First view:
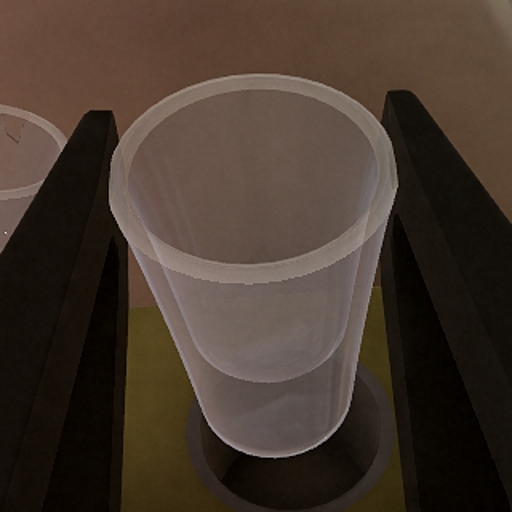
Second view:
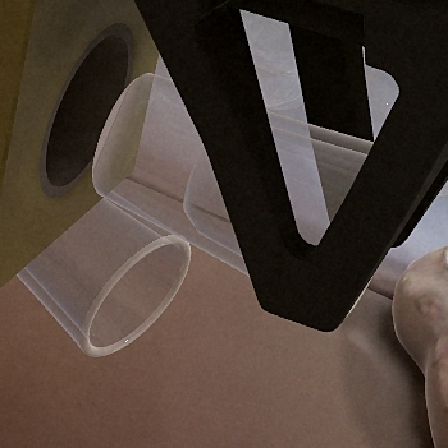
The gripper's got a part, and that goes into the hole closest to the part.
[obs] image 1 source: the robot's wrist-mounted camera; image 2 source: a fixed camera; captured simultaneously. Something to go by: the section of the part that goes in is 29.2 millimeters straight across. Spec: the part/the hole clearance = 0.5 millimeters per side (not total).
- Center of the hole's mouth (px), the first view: [290, 425]
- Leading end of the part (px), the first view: [276, 392]
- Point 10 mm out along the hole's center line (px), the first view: [289, 394]
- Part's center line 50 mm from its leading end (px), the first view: [253, 169]
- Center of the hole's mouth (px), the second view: [87, 111]
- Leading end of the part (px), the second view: [121, 132]
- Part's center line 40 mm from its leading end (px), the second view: [317, 216]
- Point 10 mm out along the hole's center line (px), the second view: [135, 131]
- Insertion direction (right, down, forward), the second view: [-0.88, -0.38, 0.27]
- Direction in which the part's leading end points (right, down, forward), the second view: [-0.89, -0.38, 0.25]
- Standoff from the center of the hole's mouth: 7 mm
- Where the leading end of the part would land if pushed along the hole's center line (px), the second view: [90, 118]
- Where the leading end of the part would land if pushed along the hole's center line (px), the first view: [278, 413]

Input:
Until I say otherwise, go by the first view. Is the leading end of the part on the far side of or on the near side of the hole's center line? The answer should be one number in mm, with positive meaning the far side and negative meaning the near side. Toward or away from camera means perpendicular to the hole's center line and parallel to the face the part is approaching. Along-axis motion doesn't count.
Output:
2

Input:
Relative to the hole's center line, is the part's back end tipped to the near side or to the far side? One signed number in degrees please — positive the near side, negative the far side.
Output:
0

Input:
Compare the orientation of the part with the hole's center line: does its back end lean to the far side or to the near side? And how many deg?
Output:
0 deg

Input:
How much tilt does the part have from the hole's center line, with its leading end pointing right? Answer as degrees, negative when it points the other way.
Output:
1

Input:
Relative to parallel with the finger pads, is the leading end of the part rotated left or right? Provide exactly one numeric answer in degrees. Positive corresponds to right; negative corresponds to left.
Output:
4
